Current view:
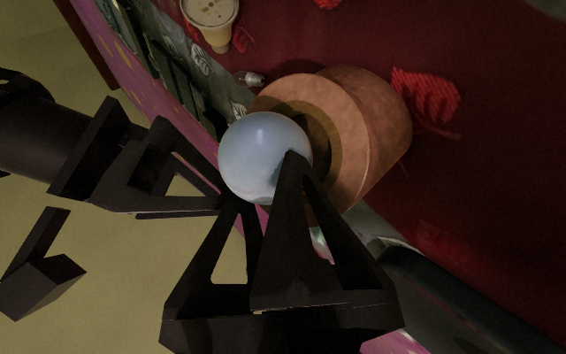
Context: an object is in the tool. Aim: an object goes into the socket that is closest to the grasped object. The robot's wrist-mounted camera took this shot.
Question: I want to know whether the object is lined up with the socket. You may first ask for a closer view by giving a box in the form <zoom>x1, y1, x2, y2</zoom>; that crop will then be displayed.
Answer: <zoom>230, 70, 420, 260</zoom>
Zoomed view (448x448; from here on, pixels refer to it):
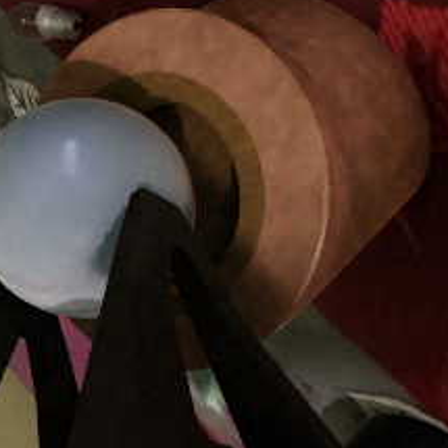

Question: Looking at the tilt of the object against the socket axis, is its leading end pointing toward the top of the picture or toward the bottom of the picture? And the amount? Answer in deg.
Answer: Up, 1.4°

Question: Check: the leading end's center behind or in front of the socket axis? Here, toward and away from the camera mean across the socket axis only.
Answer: Behind

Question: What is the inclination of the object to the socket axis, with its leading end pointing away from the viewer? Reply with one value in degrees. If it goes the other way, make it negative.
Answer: -0.3
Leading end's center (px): [110, 205]
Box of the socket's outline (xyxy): [67, 96, 239, 296]
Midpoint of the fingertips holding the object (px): [84, 246]
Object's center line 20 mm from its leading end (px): [65, 211]
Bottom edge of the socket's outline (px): [153, 298]
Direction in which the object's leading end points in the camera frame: [0.58, -0.16, 0.80]
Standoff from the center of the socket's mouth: 10 mm
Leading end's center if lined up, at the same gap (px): [125, 200]
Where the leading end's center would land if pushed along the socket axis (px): [129, 203]
